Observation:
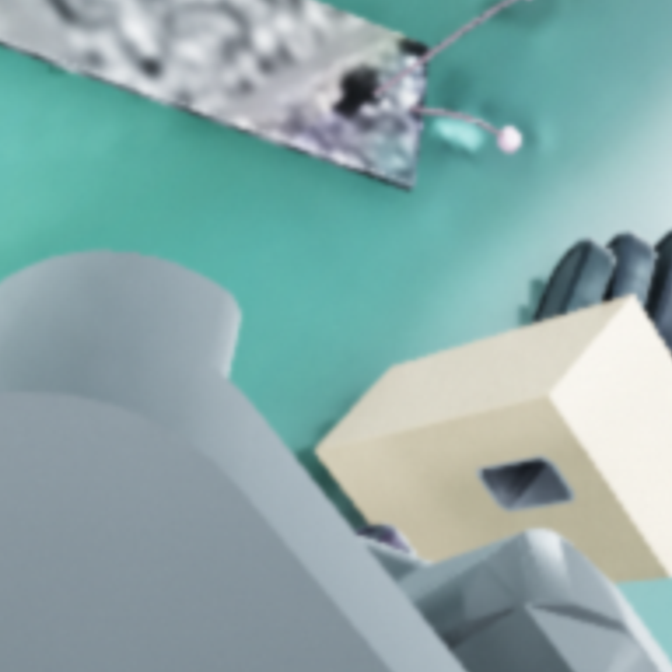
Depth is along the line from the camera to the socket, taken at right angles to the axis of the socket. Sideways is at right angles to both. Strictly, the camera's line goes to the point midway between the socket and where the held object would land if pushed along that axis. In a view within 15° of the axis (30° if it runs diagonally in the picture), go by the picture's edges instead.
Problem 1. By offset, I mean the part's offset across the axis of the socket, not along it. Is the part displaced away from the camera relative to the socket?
No

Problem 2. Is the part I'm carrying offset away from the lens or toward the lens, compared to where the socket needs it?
It's offset toward the lens.

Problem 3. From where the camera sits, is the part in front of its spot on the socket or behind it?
in front

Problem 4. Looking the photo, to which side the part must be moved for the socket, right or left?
Right

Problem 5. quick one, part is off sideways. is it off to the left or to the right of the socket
to the left
